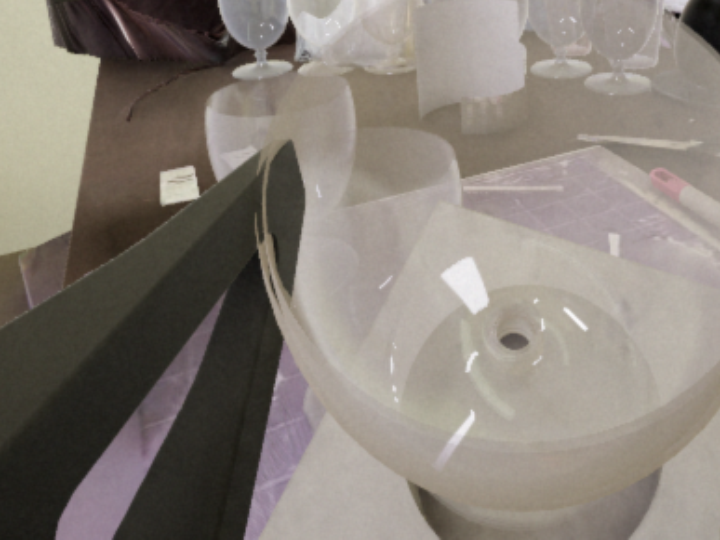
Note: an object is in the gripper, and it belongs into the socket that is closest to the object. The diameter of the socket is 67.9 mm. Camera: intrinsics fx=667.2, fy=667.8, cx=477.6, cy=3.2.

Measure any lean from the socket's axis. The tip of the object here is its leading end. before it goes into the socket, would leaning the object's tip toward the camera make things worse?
no
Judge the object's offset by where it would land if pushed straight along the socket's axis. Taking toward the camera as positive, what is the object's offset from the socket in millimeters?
-7.1 mm
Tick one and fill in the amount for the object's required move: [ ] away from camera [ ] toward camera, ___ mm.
Toward camera, 7.1 mm
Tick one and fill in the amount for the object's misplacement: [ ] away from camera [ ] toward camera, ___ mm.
Away from camera, 7.1 mm
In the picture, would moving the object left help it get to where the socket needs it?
No
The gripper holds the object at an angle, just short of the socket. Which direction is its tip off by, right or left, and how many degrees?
Left, 3.0 degrees
